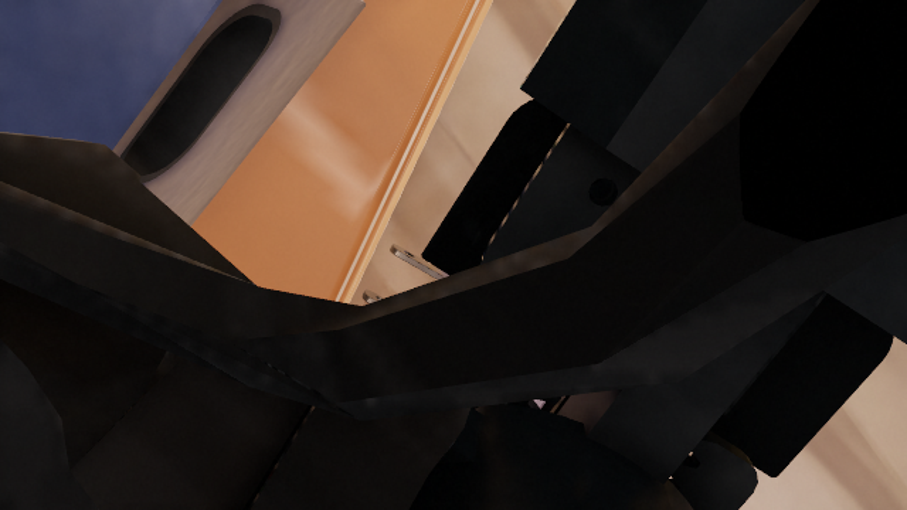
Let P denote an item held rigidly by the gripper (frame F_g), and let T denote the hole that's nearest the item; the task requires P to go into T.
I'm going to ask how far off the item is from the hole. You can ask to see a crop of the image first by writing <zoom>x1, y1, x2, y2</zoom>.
<zoom>70, 0, 480, 410</zoom>
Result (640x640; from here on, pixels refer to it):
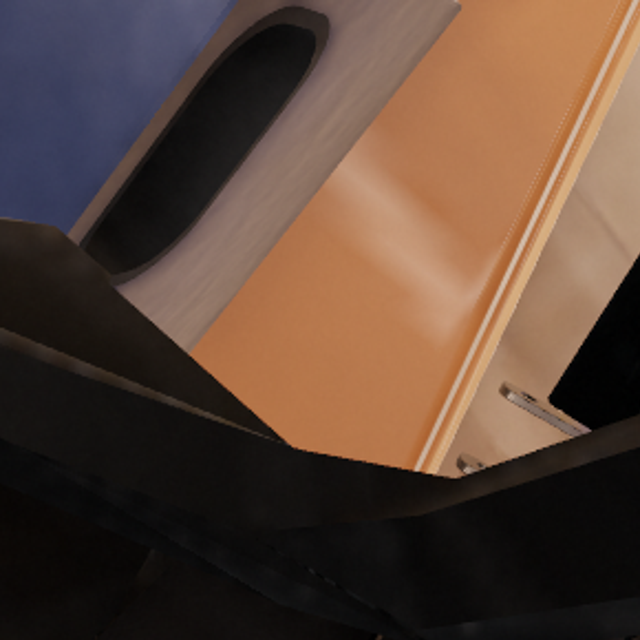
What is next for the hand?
Tilt the item's tail end 12 deg toward the bottom of the picture and 6 deg nearer to the camera, pivoting on its leading end. Move the item 2.7 mm toward the top of the picture and 7.3 mm nearer to the camera. Then push it straight in.
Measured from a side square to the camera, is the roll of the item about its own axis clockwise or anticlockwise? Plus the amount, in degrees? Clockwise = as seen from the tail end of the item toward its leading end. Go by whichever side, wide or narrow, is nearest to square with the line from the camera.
anticlockwise, 11 deg
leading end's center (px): (479, 422)
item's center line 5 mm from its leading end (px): (508, 439)
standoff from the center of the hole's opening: 53.4 mm
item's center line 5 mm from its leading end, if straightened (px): (504, 444)
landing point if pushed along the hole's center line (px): (201, 179)
